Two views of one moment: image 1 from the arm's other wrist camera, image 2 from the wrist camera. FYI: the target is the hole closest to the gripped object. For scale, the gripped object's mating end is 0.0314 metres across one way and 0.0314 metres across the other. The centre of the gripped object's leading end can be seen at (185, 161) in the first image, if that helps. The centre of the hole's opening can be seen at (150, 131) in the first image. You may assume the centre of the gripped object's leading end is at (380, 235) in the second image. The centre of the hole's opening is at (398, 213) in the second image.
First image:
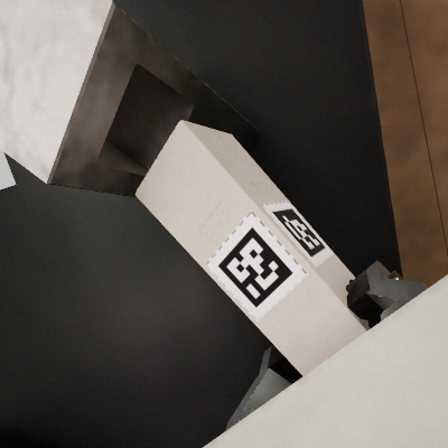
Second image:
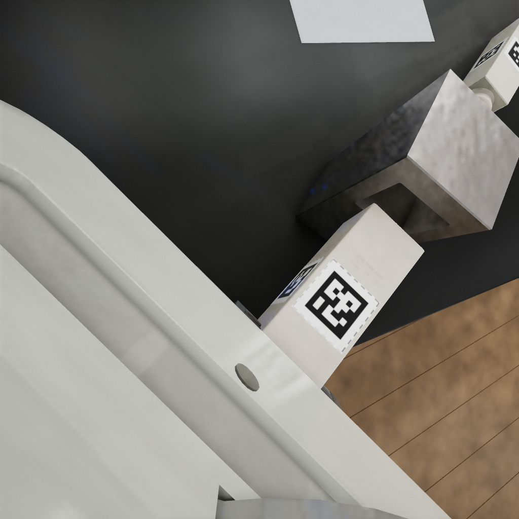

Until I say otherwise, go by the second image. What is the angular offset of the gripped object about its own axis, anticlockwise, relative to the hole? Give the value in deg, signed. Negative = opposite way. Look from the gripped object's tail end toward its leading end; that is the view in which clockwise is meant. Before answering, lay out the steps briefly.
Across its leading end, its midline runs from (357, 213) to (403, 257)
Matched to the hole, that would run from (360, 211) to (399, 258)
So it's rolled about 9° anticlockwise
Final answer: 9
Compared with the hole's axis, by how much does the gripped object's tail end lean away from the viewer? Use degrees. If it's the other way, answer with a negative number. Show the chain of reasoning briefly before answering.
If it were straight, the gripped object would be seen about 61° from end-on
It's seen about 57° from end-on
Its tail end leans 61 - 57 = 4° toward the viewer, so its leading end points away from the viewer
Final answer: -4
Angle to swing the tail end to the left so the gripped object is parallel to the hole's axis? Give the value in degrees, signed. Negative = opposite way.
-11
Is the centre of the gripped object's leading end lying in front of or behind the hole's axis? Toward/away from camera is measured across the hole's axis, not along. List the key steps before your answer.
The second image: leading end at (380, 235), hole at (398, 213)
The first image: leading end at (185, 161), hole at (150, 131)
Let g be the gap along the axis, d the offset away from the second image's camera, and s the offset to the right in the second image
s ≈ -3.2 mm
In the second image it looks 12.8 mm out along the axis: 0.84 g + 0.55 d + 0.01 s = 12.8
In the first image it looks 1.1 mm across the axis (down is positive): -0.65 d - 0.76 s = 1.1
Solving: g = 13.9 mm, d = 2.0 mm
Final answer: behind
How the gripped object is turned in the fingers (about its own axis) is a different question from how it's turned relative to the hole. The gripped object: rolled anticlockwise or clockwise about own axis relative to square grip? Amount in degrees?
anticlockwise, 1°
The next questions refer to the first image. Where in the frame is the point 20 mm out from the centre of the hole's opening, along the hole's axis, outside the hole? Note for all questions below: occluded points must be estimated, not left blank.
(195, 165)
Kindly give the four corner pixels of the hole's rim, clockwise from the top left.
(136, 62), (195, 104), (159, 179), (95, 163)
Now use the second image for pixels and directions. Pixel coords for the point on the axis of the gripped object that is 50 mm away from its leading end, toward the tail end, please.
(318, 310)
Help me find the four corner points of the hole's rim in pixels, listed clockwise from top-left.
(354, 203), (400, 182), (450, 225), (397, 237)
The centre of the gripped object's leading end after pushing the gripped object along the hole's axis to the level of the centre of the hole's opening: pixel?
(391, 212)
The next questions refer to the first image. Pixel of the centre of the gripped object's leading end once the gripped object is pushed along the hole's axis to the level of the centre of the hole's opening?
(154, 138)
